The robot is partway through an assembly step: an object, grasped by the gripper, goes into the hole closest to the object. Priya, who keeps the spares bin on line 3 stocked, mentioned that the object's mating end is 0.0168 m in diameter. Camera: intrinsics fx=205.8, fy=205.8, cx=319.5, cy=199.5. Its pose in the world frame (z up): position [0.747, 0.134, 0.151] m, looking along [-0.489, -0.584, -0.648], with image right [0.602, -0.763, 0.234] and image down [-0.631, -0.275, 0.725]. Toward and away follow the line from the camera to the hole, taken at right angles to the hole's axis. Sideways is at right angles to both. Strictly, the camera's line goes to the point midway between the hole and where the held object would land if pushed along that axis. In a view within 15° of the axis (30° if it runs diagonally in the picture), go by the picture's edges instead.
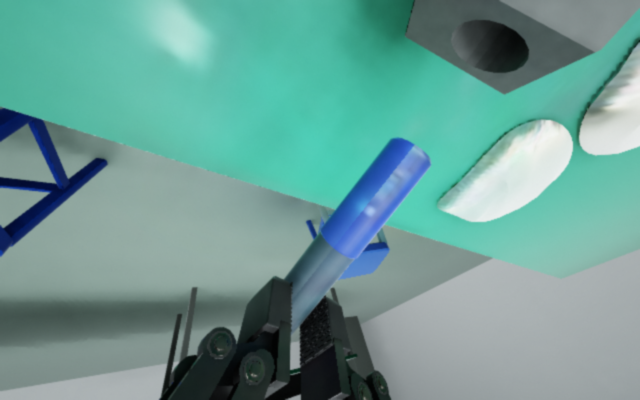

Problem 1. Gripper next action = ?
Swing the object's back end 8 degrees away from the camera, pivoting on its leading end. Move the object 0.0045 m toward the camera. Then slide it straight in.

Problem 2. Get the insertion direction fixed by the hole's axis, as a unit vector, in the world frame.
[0.97, 0.00, -0.26]

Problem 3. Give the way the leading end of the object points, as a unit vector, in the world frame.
[0.94, -0.12, -0.32]

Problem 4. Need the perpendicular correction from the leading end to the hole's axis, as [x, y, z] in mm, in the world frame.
[0.6, 3.7, 2.5]

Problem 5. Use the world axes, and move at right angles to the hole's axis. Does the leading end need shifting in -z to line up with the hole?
no

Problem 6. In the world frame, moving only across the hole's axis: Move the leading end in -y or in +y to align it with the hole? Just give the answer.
+y
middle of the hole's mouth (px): (486, 49)
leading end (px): (411, 150)
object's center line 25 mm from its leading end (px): (366, 206)
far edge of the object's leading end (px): (408, 154)
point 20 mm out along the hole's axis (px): (436, 115)
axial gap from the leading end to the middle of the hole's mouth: 0.0316 m
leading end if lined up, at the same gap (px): (411, 148)
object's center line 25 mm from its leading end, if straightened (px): (368, 206)
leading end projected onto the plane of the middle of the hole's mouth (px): (481, 58)
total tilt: 8 degrees
